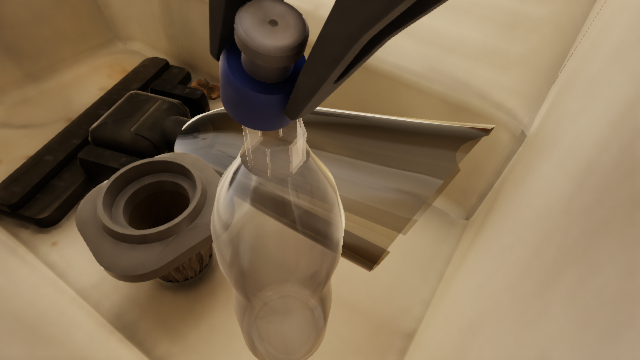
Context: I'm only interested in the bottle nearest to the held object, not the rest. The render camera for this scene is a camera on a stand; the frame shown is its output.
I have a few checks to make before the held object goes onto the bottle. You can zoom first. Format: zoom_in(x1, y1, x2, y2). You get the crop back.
zoom_in(150, 0, 420, 270)
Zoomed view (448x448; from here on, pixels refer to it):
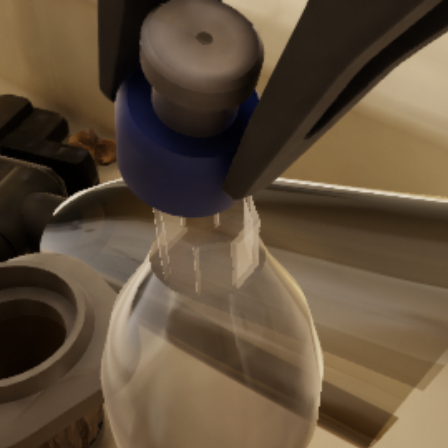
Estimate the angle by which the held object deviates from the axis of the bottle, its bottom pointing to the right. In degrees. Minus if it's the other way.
-8
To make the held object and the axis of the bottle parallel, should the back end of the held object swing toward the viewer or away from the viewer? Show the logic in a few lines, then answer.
If it were straight, the held object would be seen about 54° from end-on
It's seen about 35° from end-on
Its back end leans 54 - 35 = 19° toward the viewer, so its bottom points away from the viewer
Answer: Away
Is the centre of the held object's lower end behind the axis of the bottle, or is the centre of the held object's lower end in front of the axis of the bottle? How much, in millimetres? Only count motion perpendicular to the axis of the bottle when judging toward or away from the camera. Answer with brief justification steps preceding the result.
Bottom at (187, 157), bottle at (205, 213)
Gap along the axis ≈ 7.9 mm
Pushed straight on, it lands at (189, 189)
Its miss has a component of 24.5 px away from the viewer
Scale that way ≈ 3.3 px/mm
Offset = 24.5 / 3.3 = 7.4 mm
Answer: 7.4 mm behind
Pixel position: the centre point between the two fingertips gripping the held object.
(183, 144)
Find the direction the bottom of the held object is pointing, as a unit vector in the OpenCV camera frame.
[-0.23, 0.37, 0.90]
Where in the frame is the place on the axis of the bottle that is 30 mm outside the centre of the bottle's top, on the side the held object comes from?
(198, 69)
